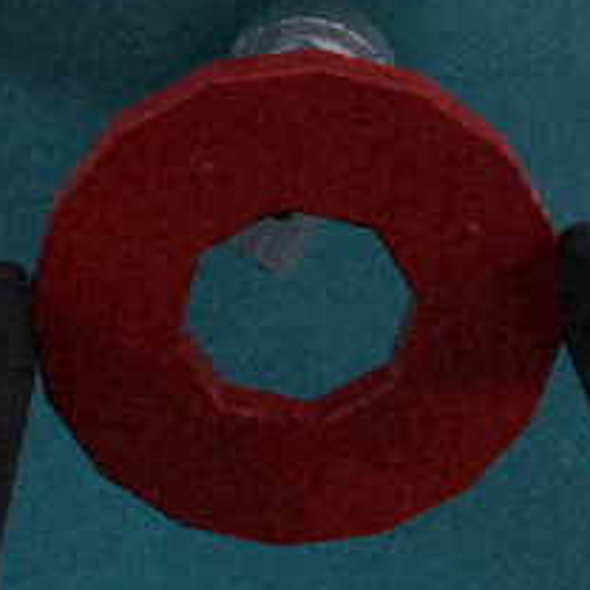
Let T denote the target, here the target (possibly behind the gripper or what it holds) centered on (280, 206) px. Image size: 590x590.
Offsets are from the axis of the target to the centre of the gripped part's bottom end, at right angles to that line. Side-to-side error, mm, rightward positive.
3.0 mm
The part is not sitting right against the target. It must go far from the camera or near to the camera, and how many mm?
Far from the camera, by 3.2 mm.
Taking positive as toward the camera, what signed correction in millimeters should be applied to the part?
-3.2 mm
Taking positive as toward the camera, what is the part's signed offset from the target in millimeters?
+3.2 mm
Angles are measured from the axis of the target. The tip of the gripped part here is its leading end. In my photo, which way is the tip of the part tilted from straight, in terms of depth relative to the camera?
Toward the camera
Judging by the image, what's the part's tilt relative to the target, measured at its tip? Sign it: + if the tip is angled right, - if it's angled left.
-7°
